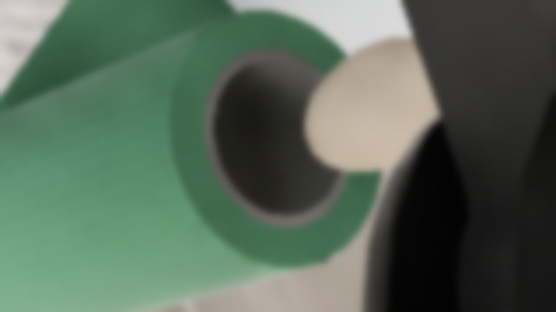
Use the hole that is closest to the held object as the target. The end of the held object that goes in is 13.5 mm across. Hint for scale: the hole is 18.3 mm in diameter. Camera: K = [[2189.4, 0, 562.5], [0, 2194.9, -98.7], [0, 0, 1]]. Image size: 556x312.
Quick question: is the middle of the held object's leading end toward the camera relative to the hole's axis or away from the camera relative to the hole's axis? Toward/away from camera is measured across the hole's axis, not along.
Toward

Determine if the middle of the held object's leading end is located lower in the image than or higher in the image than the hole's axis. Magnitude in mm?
Lower, 1.8 mm

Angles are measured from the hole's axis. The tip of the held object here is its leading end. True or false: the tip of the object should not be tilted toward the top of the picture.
False

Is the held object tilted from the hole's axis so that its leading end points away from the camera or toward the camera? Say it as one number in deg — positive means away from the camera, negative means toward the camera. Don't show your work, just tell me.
-12.8

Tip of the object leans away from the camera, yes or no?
No

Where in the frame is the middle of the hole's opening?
(279, 137)

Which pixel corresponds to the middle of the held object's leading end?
(320, 139)

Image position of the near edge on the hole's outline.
(217, 158)

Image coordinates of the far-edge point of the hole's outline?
(338, 116)

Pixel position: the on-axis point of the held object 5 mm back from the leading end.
(351, 123)

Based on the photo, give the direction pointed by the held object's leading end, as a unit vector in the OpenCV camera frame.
[-0.75, 0.43, 0.50]

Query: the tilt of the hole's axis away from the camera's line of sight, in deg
37.4°

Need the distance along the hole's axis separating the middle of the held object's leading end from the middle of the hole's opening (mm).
9.0 mm

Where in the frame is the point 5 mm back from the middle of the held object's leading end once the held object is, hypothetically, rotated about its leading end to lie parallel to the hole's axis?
(346, 130)

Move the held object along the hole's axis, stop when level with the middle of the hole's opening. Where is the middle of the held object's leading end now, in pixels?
(274, 155)
